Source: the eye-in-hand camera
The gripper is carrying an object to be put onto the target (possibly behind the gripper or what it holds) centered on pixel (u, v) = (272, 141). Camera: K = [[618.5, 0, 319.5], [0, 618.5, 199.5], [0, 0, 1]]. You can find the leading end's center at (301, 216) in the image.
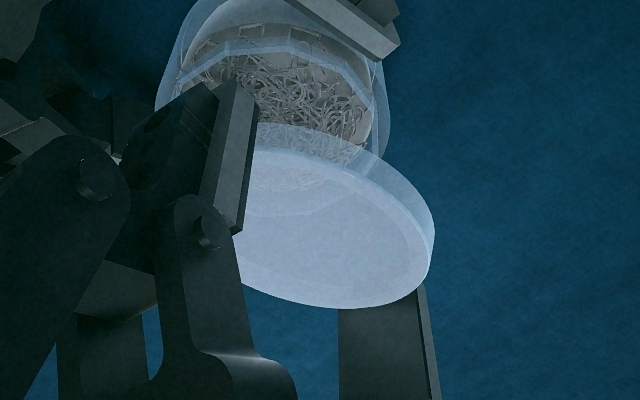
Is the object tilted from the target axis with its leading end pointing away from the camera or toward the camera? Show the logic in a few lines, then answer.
If it were straight, the object would be seen about 45° from end-on
It's seen about 57° from end-on
Its tail end leans 57 - 45 = 12° away from the camera, so its leading end points toward the camera
Answer: Toward

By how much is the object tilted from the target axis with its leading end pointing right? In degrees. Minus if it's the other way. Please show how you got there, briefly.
Leading end at (301, 216)
10 mm back along its center line: (289, 253)
If it were straight, that would be at (300, 249)
The difference has a component of 10.6 px left
At about 4.61 px/mm, that's 10.6 / 4.61 = 2.3 mm
Its tail end leans asin(2.3 / 10) = 13° that way, so its leading end points right
Answer: 13

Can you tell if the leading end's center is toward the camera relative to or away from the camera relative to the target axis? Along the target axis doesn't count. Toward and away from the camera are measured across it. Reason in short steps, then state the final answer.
Leading end at (301, 216), target at (272, 141)
Gap along the axis ≈ 20.8 mm
Pushed straight on, it lands at (303, 157)
Its miss has a component of 13.6 px away from the camera
Scale that way ≈ 3.11 px/mm
Offset = 13.6 / 3.11 = 4.4 mm
Answer: Away

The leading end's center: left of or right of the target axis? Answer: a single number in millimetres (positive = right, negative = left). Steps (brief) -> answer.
Leading end at (301, 216), target at (272, 141)
Gap along the axis ≈ 20.8 mm
Pushed straight on, it lands at (303, 157)
Its miss has a component of 32.4 px right
Scale that way ≈ 4.02 px/mm
Offset = 32.4 / 4.02 = 8.1 mm
Answer: 8.1
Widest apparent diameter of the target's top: 218 px
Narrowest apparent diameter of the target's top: 170 px
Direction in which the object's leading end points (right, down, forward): [0.25, -0.78, 0.57]
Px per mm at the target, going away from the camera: 3.2
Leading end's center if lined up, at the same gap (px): (266, 200)
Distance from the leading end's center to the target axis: 9.2 mm
